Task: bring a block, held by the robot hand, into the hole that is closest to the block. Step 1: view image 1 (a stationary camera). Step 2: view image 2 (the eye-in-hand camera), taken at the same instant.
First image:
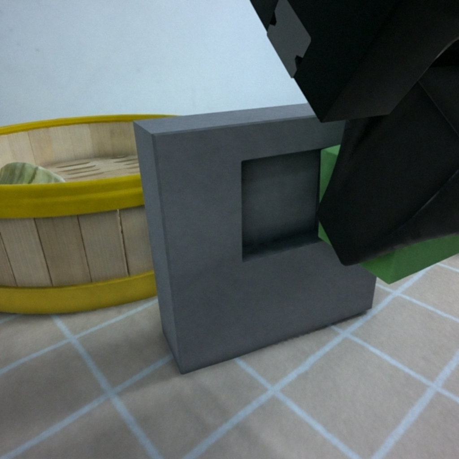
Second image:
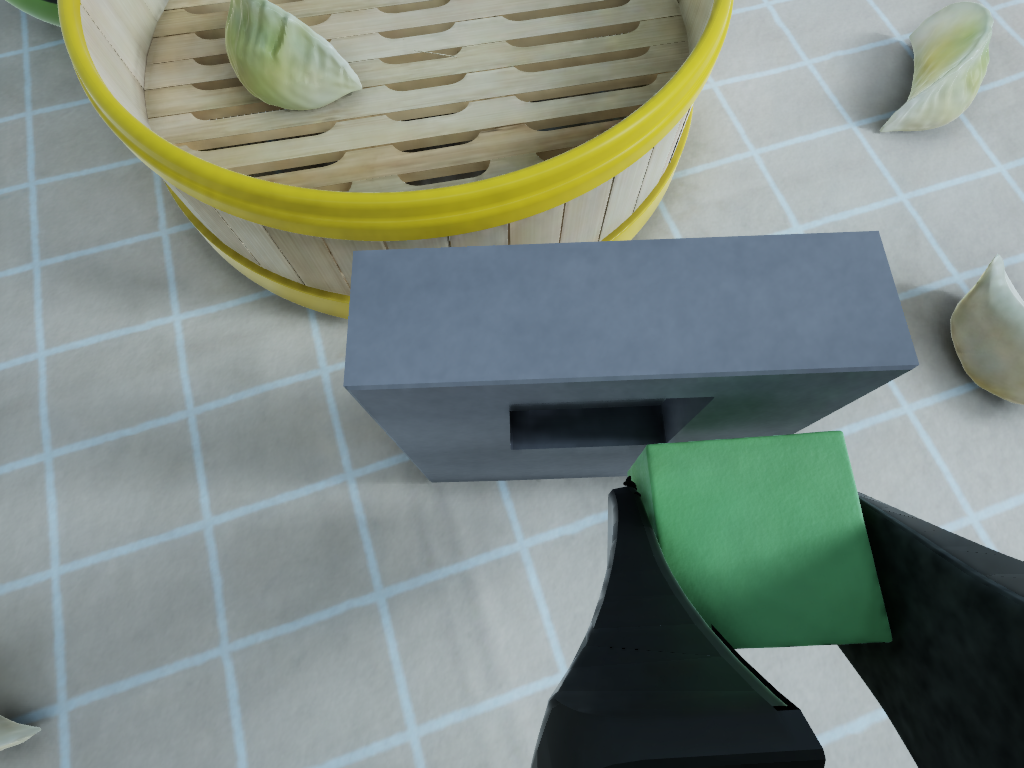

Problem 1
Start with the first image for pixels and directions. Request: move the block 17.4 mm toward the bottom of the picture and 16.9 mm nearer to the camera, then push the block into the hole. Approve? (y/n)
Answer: No. Roll the block 5 degrees clockwise, as seen from its rear end. Then make that move, and guide it straight in.

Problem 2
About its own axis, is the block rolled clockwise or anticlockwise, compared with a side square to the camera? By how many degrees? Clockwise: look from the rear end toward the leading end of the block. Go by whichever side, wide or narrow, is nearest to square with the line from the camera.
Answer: Anticlockwise, 32 degrees
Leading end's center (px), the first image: [357, 183]
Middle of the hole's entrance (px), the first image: [289, 204]
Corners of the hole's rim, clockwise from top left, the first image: [239, 160], [337, 145], [329, 239], [242, 262]
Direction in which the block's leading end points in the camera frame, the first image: [-0.43, -0.41, 0.80]
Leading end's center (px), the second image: [718, 453]
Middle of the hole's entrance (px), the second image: [598, 427]
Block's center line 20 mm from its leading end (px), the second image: [735, 554]
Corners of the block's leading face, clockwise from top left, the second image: [643, 443], [844, 429], [777, 460], [626, 470]
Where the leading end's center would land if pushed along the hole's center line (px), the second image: [712, 414]
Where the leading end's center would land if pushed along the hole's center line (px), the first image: [342, 177]

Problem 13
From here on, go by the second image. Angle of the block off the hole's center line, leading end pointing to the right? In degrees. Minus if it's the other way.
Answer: 0

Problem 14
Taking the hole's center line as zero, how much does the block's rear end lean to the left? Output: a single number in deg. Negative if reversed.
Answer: 0
